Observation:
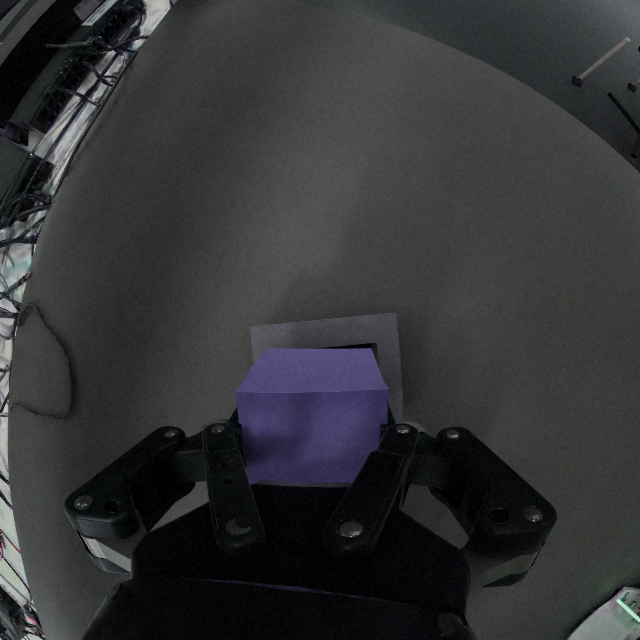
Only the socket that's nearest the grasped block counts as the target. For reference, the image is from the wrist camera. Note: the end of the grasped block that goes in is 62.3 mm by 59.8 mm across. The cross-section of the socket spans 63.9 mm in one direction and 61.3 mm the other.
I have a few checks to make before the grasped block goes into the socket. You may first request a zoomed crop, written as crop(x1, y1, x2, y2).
crop(230, 290, 450, 510)
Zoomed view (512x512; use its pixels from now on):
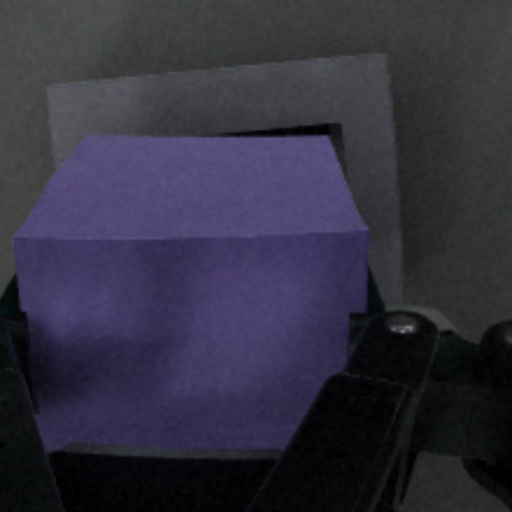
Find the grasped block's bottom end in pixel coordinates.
(209, 246)
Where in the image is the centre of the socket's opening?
(240, 240)
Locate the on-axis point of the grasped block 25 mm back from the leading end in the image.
(203, 290)
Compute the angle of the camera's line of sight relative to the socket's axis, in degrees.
13
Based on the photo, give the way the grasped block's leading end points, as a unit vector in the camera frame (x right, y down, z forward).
[0.05, -0.17, 0.98]
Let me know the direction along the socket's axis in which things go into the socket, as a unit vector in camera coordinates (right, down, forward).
[0.04, -0.01, 1.00]
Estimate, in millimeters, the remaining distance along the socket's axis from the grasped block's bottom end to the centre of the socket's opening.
Hard to tell from nearly end-on: roughly 6 to 28 mm. A side view would help.
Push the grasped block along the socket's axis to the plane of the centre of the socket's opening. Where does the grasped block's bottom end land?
(211, 231)
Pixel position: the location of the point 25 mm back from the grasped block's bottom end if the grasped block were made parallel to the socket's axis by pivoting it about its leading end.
(204, 273)
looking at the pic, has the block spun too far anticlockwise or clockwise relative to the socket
clockwise
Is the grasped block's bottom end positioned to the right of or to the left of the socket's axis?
Left
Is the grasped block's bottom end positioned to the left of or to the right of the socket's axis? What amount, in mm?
7.8 mm left
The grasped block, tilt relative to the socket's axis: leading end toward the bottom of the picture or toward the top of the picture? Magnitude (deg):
9 degrees up
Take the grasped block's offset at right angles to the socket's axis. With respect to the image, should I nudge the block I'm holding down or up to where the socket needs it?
down
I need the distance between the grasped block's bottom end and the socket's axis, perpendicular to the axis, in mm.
8.2
